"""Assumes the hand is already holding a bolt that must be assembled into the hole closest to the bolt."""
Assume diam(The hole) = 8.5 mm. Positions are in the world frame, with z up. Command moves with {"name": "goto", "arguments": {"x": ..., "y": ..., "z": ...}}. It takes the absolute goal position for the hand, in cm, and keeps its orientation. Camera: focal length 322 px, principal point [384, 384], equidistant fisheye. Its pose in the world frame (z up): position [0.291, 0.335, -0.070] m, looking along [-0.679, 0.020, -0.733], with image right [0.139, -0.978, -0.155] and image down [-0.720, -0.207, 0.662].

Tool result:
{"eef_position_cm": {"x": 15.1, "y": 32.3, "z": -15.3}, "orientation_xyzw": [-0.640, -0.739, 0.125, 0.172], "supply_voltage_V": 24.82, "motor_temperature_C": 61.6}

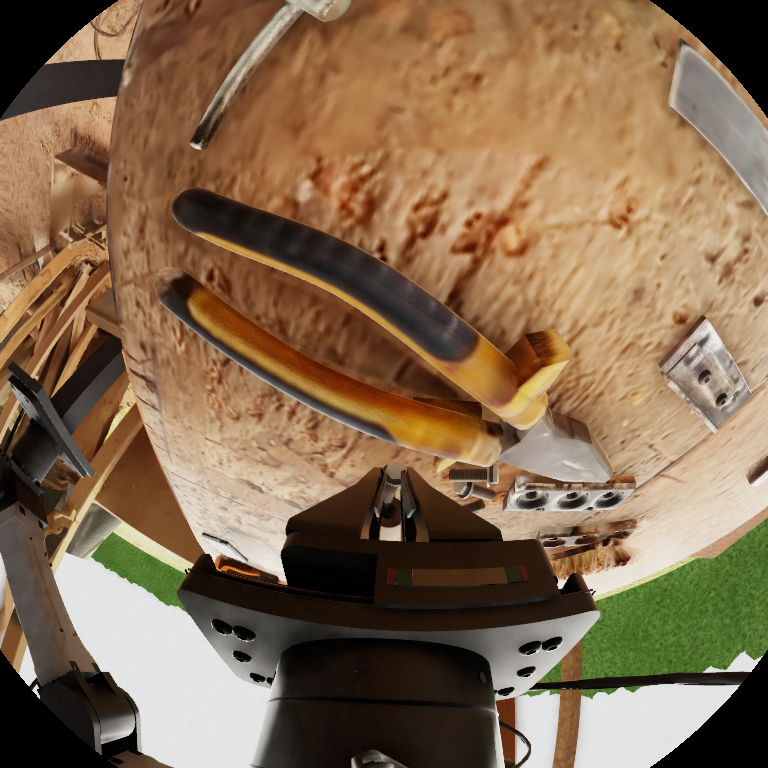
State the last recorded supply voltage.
24.82 V
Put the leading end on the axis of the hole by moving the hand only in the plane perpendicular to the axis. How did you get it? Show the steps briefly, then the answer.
Now at {"x": 15.1, "y": 32.3, "z": -15.3}
Move by {"x": 0.0, "y": -0.2, "z": 0.6}
x: 15.1 + 0.0 = 15.1
y: 32.3 - 0.2 = 32.1
z: -15.3 + 0.6 = -14.7
Final answer: {"name": "goto", "arguments": {"x": 15.1, "y": 32.1, "z": -14.7}}
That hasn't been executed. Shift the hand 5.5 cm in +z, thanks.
{"name": "goto", "arguments": {"x": 15.1, "y": 32.3, "z": -9.8}}
